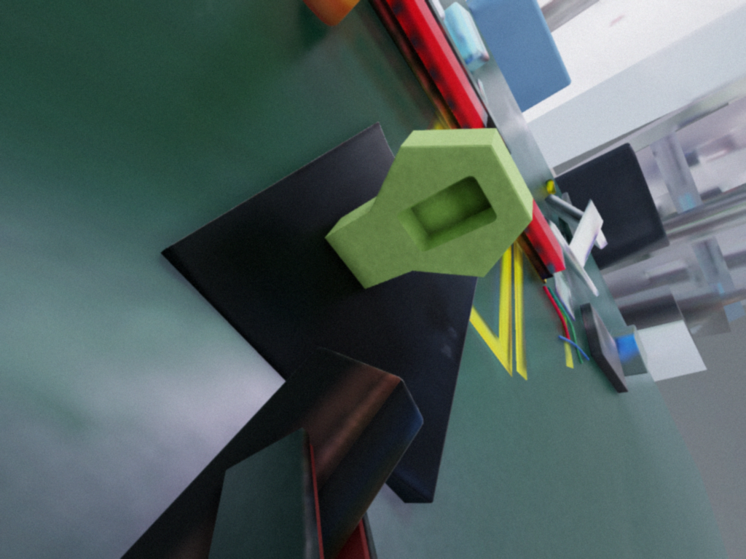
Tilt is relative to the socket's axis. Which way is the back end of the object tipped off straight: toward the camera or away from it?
The back end is tipped away from the camera.
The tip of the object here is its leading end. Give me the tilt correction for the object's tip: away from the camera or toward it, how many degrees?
Away from the camera, 15°
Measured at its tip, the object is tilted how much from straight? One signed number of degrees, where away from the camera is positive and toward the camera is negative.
-15°
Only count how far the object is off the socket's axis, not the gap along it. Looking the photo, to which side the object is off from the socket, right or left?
Left
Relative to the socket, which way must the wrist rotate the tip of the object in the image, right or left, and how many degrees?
Left, 15 degrees
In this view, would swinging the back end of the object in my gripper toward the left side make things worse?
Yes
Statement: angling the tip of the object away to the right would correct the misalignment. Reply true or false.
false
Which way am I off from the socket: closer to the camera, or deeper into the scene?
Deeper into the scene.
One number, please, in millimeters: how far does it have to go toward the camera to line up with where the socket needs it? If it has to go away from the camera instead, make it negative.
+21 mm
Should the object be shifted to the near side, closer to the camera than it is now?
Yes
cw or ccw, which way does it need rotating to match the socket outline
ccw
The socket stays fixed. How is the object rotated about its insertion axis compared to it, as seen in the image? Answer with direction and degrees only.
clockwise 16 degrees
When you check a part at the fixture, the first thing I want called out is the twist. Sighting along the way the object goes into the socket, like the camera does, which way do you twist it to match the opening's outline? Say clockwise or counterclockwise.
counterclockwise
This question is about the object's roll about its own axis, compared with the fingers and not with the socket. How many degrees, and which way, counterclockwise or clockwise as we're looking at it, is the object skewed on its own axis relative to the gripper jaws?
6 degrees clockwise
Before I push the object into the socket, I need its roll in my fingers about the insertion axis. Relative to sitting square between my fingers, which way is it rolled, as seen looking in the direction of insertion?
Clockwise
